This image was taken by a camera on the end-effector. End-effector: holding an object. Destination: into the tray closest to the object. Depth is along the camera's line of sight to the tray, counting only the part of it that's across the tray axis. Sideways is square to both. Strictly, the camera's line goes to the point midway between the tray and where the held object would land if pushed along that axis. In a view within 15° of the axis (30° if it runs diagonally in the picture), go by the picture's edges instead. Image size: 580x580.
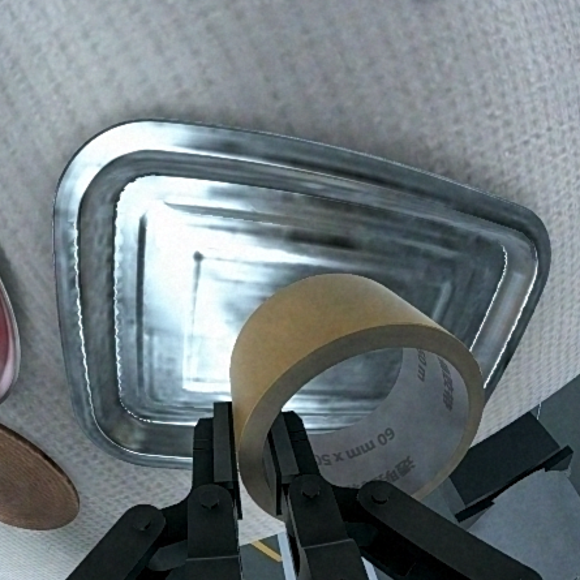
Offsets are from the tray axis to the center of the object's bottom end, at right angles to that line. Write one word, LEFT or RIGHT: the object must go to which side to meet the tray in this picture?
RIGHT

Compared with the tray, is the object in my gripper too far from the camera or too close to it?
It's too close to the camera.

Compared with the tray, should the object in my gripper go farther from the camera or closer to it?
It should go farther from the camera.

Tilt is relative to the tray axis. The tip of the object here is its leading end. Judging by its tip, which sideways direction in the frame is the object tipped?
Left

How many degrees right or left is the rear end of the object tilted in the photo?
4° right.

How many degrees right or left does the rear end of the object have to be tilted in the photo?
4° left.

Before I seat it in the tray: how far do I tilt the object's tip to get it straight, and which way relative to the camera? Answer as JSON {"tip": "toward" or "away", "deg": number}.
{"tip": "toward", "deg": 7}

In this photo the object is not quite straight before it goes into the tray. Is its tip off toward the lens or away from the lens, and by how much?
Away from the lens, 7°
